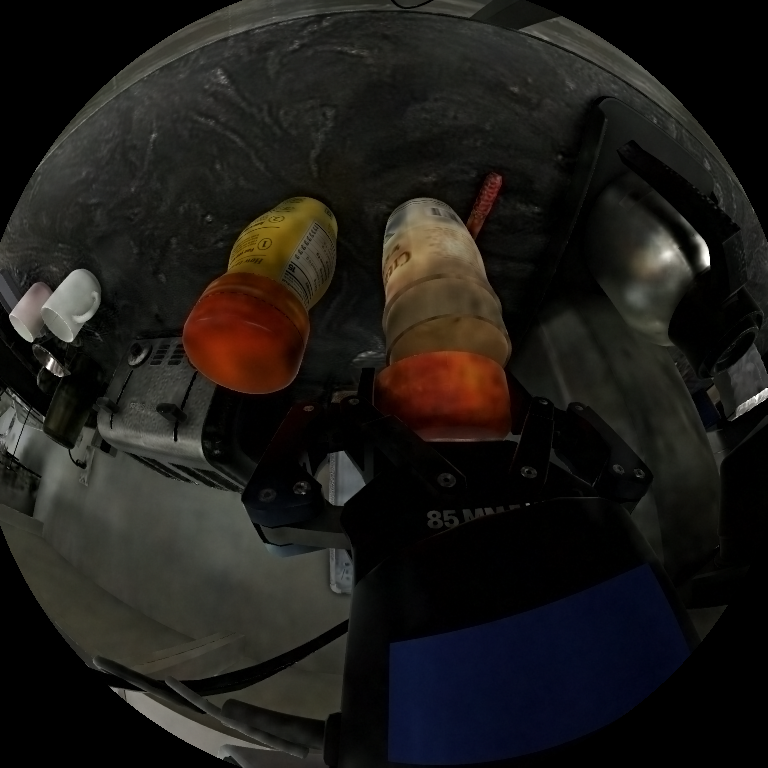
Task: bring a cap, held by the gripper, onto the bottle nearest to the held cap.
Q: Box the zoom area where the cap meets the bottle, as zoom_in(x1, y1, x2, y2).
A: zoom_in(340, 230, 610, 500)
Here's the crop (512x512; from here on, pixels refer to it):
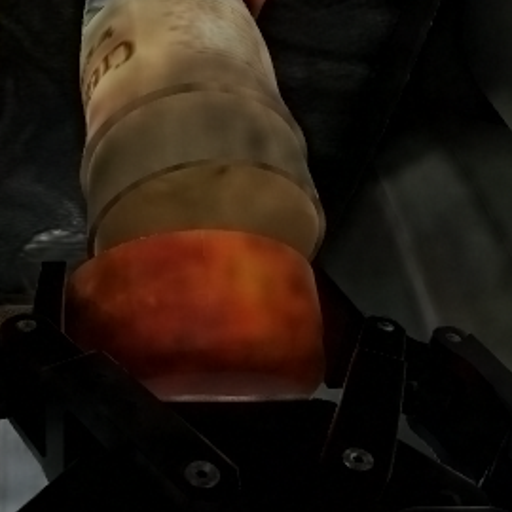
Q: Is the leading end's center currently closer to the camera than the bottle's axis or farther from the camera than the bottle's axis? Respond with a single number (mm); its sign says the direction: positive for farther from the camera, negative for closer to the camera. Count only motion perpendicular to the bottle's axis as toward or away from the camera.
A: 12.9
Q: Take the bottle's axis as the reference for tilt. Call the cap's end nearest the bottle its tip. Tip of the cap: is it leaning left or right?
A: Right.
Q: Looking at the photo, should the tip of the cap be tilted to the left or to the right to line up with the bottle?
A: To the left.
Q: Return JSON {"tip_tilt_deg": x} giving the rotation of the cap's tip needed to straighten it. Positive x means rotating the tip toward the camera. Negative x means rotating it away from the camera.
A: {"tip_tilt_deg": -7}
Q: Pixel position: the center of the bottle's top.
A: (208, 248)
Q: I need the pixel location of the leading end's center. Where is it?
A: (188, 298)
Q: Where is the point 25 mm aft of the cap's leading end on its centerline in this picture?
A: (194, 378)
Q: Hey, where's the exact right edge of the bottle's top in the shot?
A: (325, 233)
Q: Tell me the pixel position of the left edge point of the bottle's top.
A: (89, 265)
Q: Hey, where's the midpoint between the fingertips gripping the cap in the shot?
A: (181, 281)
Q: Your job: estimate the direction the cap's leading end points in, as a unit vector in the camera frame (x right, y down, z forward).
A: [0.02, -0.89, 0.45]
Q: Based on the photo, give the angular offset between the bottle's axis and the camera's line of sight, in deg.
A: 52 deg
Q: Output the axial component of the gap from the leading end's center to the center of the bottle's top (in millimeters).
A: 7.5 mm
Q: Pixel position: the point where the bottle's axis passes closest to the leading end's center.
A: (211, 269)
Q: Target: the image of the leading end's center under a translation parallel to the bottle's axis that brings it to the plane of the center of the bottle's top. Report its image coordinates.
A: (186, 277)
